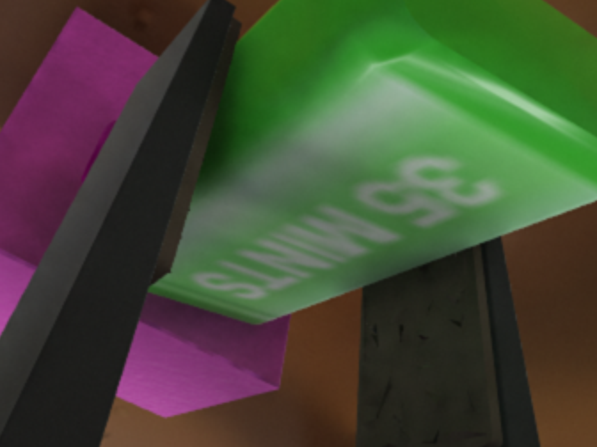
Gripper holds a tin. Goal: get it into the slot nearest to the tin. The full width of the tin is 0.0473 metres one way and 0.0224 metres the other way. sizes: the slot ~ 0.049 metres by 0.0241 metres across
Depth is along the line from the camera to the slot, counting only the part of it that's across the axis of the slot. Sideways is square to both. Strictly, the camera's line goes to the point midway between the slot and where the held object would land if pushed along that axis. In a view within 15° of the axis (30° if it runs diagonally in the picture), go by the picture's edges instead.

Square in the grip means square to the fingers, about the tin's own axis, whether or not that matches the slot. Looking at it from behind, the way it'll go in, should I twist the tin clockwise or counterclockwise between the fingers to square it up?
clockwise

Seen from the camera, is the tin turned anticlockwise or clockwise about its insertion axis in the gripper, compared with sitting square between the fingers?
Anticlockwise

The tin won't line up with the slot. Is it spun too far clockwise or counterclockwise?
It's spun 10° too far counterclockwise.

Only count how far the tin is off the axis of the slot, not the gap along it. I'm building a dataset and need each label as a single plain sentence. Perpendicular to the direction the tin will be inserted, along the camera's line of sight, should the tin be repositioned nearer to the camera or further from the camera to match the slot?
It should be repositioned further from the camera.

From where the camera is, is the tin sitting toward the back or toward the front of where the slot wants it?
front

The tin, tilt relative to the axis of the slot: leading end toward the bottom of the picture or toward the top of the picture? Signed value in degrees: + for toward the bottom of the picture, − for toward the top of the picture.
-1

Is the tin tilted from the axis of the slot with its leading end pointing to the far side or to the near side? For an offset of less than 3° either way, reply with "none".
none

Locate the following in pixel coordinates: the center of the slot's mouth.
(185, 202)

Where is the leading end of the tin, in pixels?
(181, 253)

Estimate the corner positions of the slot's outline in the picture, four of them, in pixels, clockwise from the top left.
(111, 112), (277, 209), (260, 294), (73, 194)

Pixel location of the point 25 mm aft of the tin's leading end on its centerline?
(245, 214)

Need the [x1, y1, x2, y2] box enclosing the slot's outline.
[73, 112, 277, 294]

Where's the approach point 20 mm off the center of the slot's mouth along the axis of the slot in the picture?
(232, 166)

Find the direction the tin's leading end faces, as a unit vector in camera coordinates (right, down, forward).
[-0.52, 0.45, 0.73]

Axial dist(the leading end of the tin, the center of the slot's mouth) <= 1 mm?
Yes

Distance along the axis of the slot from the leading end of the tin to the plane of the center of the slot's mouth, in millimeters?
0.7 mm
